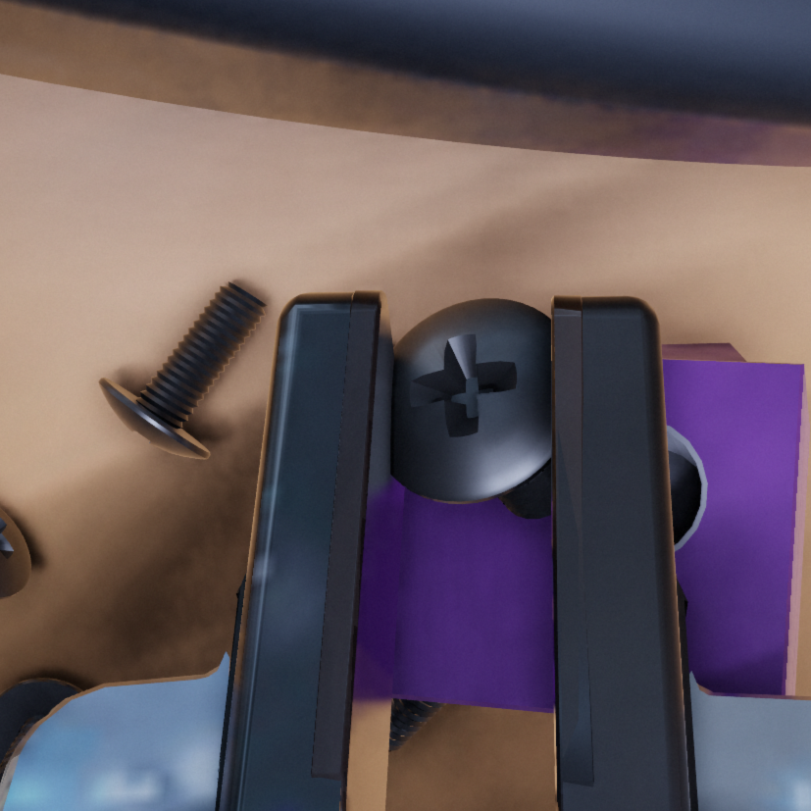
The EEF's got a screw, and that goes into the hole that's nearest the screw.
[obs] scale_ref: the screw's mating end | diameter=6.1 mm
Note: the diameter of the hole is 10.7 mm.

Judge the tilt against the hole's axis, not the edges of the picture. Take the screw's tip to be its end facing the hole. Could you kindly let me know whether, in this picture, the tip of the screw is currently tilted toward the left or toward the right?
The tip is tilted toward the right.

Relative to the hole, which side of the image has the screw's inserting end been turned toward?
Right

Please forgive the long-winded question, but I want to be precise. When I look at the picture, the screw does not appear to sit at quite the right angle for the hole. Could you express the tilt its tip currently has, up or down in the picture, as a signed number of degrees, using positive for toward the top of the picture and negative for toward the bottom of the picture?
-13°

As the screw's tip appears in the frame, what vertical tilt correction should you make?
Tip tilted up

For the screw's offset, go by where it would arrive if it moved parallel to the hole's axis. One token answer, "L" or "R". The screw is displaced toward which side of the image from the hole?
L

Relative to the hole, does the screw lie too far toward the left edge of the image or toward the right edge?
It lies too far toward the left edge.

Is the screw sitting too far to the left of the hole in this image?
Yes
